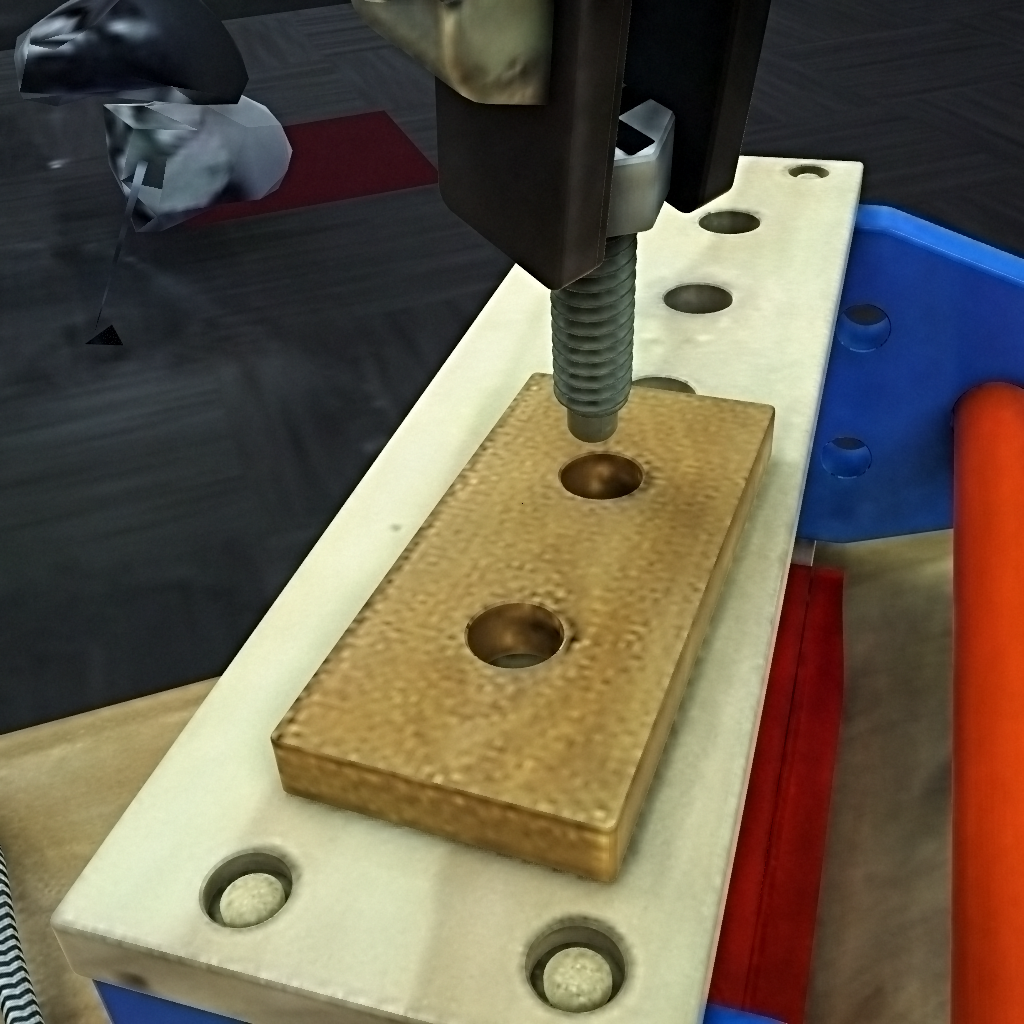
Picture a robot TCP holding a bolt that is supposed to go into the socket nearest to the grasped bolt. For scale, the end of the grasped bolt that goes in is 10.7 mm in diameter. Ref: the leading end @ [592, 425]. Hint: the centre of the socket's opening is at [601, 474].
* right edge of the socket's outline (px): [643, 473]
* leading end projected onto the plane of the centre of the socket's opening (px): [593, 468]
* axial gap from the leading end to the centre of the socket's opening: 7.5 mm
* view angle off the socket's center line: 56 degrees
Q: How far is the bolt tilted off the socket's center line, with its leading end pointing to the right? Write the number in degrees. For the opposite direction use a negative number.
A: -1
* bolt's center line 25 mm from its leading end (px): [592, 295]
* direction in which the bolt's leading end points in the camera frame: [0.05, 0.61, 0.79]
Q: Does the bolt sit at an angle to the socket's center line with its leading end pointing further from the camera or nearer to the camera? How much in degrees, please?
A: further, 16 degrees
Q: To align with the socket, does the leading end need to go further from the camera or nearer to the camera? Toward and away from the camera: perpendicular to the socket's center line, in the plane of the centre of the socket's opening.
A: nearer
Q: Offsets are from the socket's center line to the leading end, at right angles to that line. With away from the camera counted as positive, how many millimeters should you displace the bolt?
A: -1.7 mm
